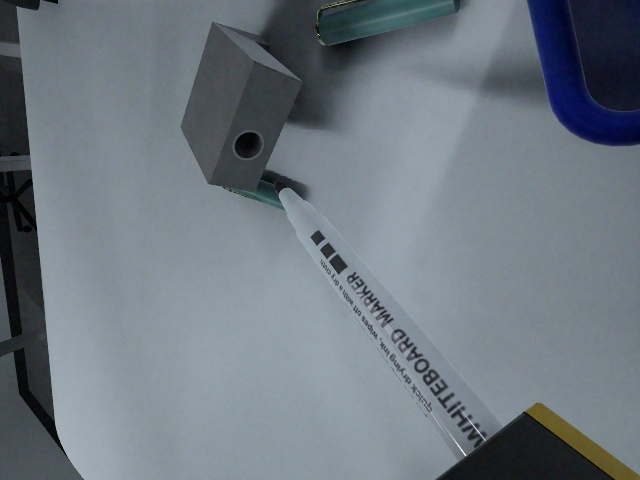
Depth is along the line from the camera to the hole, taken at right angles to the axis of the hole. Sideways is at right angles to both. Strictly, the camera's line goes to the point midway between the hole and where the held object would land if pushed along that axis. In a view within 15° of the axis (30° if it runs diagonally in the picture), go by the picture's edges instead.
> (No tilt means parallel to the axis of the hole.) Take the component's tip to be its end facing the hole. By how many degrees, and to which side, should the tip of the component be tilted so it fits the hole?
1.6° to the right
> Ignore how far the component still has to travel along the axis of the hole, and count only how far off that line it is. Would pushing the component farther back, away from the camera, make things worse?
Yes
